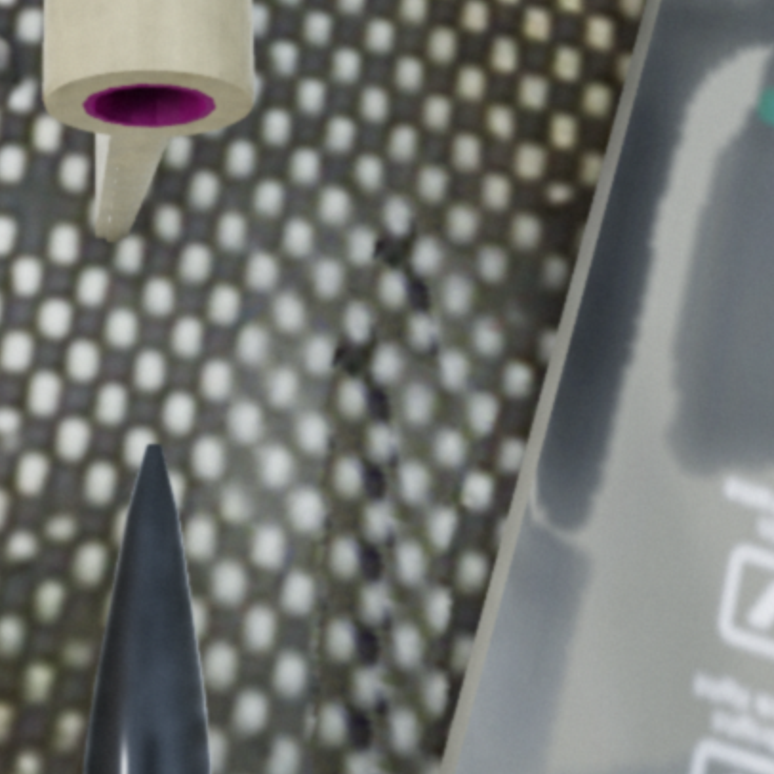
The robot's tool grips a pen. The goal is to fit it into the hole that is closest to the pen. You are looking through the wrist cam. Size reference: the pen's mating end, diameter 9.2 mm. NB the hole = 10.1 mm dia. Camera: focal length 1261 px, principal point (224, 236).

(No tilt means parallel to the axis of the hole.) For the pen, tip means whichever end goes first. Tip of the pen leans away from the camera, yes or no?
Yes
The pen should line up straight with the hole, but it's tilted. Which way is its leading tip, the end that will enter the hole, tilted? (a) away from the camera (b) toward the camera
a
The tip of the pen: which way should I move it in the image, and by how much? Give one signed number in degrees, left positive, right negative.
1.6°
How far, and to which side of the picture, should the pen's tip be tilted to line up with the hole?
1.6° to the left
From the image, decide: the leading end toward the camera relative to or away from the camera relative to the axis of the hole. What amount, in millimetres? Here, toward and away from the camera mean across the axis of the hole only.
toward, 6.3 mm
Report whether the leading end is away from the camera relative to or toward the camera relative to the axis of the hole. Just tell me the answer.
toward
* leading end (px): (153, 445)
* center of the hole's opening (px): (149, 106)
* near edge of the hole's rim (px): (149, 86)
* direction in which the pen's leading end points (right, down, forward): [0.00, -0.95, 0.32]
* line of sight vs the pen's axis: 80.7°
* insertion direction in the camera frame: [-0.02, -0.97, 0.22]
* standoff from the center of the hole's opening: 29.6 mm
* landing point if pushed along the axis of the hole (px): (150, 82)
